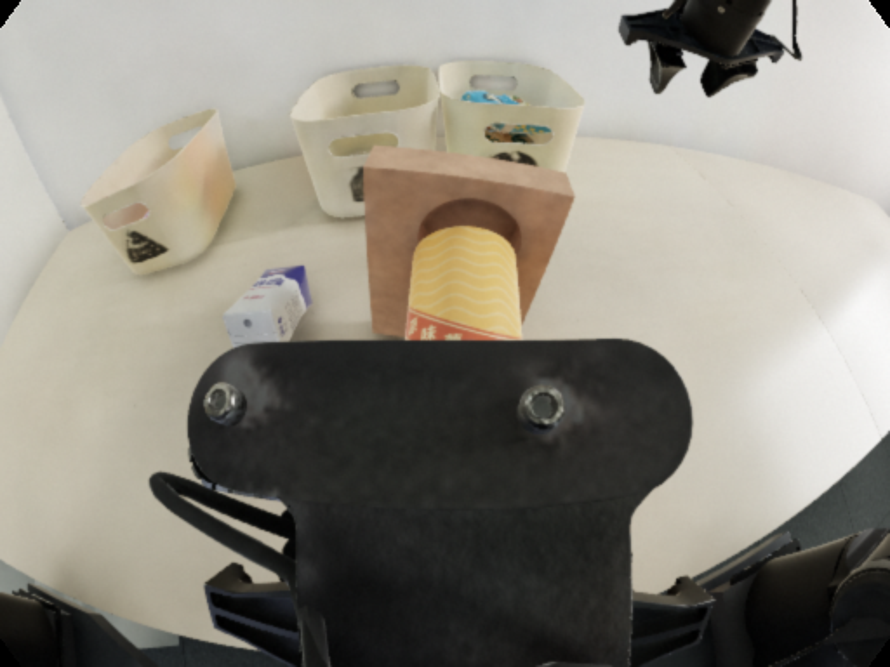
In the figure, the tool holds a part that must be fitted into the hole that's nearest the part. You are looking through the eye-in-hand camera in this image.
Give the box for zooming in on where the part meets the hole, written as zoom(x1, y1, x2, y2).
zoom(340, 170, 560, 390)
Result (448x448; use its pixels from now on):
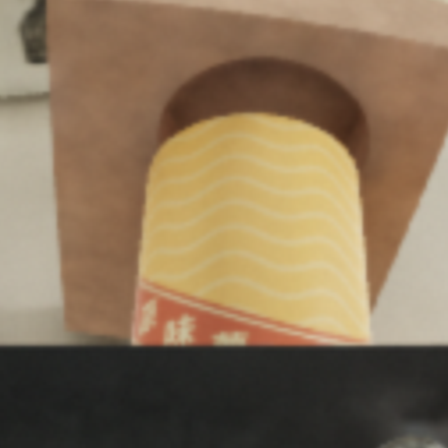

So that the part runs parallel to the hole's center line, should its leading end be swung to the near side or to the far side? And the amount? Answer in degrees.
far side, 9°

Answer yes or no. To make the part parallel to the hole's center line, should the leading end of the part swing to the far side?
yes

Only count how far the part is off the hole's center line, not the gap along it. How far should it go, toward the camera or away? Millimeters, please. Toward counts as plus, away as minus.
+9.9 mm

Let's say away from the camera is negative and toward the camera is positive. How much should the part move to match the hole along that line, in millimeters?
+9.9 mm

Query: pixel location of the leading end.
x=253, y=185

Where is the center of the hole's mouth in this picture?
x=263, y=145

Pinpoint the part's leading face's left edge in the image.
x=148, y=184

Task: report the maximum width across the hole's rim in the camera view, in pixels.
213 px

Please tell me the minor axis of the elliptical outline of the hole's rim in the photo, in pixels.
162 px

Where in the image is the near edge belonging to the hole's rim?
x=267, y=57

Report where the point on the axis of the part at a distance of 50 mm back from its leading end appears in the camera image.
x=251, y=323

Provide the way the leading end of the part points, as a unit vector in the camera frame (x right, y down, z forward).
[0.04, -0.89, 0.46]

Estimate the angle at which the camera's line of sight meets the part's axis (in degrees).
51°

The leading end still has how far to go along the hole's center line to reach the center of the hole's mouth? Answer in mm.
8.3 mm

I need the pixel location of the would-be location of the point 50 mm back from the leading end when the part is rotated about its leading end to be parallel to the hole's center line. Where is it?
x=247, y=307

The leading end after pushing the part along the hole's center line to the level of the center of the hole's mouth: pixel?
x=253, y=168
